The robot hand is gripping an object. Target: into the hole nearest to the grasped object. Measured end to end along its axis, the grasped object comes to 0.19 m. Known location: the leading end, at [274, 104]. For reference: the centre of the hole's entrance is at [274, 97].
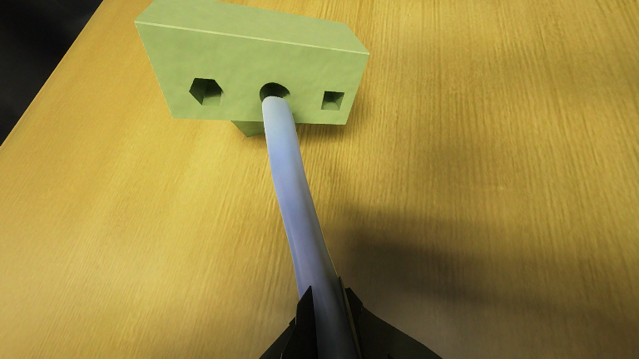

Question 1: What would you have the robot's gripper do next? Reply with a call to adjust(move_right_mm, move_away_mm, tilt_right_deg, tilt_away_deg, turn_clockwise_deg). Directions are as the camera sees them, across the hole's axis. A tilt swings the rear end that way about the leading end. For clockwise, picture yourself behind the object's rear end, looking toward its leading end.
adjust(0.9, 2.3, -4, -6, 0)

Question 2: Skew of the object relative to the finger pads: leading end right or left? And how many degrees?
2° left
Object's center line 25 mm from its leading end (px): [282, 139]
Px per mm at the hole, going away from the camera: 1.7
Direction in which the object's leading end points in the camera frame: [-0.26, -0.83, 0.50]
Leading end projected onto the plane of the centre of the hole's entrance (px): [272, 93]
